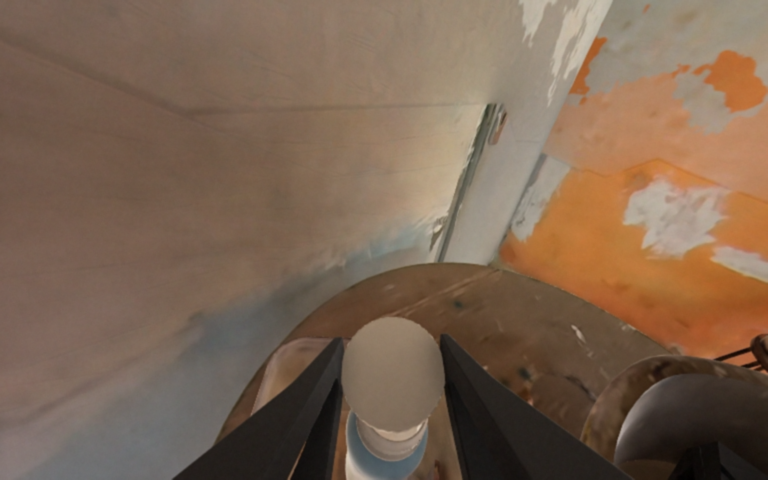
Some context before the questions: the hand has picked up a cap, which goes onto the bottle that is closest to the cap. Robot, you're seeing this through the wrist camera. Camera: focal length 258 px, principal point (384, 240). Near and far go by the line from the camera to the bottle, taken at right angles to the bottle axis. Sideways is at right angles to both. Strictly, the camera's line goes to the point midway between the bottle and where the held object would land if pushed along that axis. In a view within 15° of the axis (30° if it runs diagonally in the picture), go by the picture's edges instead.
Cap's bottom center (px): (393, 374)
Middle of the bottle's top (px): (395, 402)
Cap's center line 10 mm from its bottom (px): (392, 368)
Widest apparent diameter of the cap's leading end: 106 px
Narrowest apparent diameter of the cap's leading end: 95 px
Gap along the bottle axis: 33.3 mm
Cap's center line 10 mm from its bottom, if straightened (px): (396, 362)
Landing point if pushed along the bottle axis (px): (384, 404)
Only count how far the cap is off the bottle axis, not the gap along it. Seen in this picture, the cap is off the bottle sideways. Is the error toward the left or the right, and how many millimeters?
Toward the left, 5.1 mm
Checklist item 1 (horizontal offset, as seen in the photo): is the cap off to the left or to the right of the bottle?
Left
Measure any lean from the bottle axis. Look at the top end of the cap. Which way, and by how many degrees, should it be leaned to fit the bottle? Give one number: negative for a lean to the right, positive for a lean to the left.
-3.6°
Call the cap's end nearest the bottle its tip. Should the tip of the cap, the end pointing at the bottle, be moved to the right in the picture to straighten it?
No
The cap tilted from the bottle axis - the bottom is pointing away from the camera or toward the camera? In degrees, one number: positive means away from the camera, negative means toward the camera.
+15.7
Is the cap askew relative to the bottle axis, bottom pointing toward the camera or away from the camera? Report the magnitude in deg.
15.7° away
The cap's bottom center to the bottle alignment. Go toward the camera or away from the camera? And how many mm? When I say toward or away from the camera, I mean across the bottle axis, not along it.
2.9 mm away
